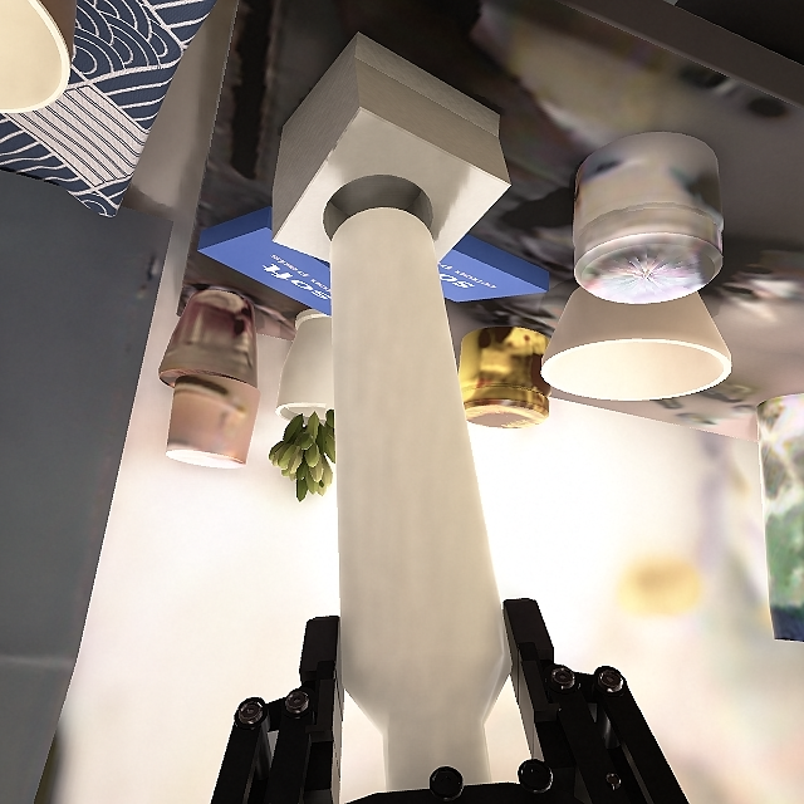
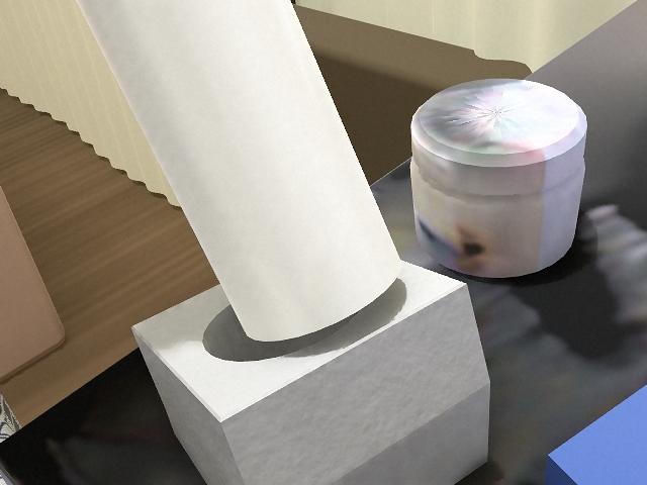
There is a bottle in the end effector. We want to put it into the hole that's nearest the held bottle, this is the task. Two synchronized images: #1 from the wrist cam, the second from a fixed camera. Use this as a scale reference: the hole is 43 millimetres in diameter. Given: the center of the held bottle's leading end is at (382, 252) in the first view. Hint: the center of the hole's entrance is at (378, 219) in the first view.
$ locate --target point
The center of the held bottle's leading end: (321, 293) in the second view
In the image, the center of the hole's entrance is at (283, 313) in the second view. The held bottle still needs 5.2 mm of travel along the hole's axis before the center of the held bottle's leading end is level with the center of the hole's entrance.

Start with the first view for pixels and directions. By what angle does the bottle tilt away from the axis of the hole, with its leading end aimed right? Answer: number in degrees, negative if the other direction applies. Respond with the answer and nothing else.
0

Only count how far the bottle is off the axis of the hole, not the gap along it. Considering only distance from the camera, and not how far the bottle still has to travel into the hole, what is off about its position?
It is too far from the camera

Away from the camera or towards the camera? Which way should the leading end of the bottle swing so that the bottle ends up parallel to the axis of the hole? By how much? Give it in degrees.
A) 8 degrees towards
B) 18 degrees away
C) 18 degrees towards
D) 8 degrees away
A

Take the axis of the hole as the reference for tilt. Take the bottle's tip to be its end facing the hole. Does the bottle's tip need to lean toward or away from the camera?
It needs to lean toward the camera.
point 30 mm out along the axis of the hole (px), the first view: (384, 276)
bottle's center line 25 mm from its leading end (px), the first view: (386, 293)
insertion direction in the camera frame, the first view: [-0.10, -0.84, 0.53]
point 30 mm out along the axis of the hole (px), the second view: (246, 206)
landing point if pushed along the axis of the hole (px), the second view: (327, 311)
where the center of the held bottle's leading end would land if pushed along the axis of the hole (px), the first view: (381, 243)

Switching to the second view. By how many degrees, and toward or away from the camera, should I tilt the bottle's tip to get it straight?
4 degrees, away from the camera.

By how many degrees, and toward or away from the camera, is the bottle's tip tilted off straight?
4 degrees, toward the camera.
